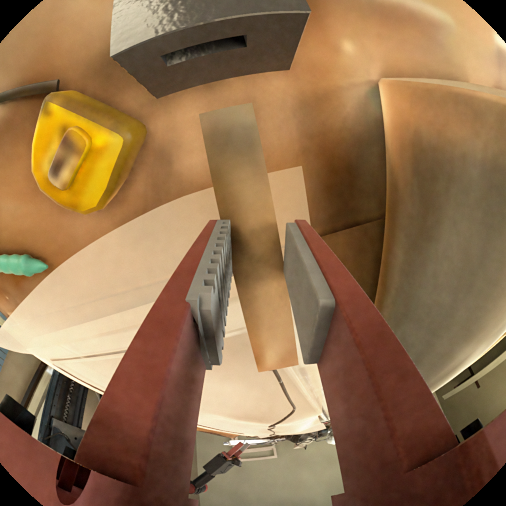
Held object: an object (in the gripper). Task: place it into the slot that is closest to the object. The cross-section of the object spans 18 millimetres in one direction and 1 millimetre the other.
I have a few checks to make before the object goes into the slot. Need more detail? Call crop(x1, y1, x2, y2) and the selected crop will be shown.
crop(60, 0, 360, 300)
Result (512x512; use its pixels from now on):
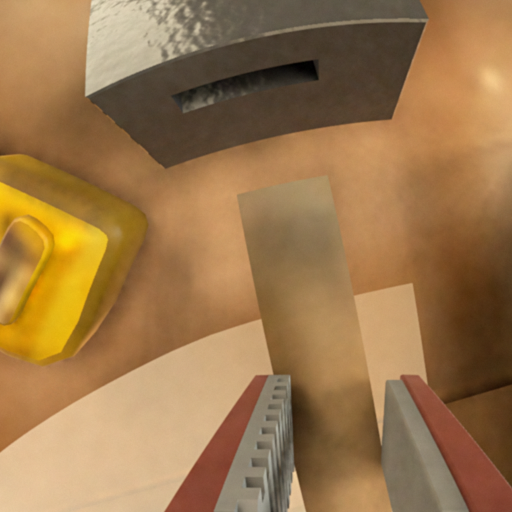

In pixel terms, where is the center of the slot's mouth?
[246, 84]

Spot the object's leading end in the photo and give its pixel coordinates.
[282, 184]

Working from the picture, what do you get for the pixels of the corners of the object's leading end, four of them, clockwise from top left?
[236, 194], [327, 175], [327, 177], [237, 196]

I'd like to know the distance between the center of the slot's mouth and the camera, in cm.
7.1 cm

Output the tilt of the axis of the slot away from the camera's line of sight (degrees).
52°

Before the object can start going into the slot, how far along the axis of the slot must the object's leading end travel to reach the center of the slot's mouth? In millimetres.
13 mm

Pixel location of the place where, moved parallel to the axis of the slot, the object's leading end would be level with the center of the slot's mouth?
[270, 132]

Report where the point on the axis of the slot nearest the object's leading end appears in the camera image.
[258, 144]

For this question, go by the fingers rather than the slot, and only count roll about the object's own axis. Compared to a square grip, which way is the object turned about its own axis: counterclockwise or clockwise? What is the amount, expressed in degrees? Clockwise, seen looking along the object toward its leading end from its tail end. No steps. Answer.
clockwise, 1°

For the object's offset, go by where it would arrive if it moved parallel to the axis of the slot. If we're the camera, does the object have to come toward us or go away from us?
toward us

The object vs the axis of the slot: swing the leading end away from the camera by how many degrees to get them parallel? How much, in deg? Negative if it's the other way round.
0

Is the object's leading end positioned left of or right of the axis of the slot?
right

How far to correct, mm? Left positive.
2 mm
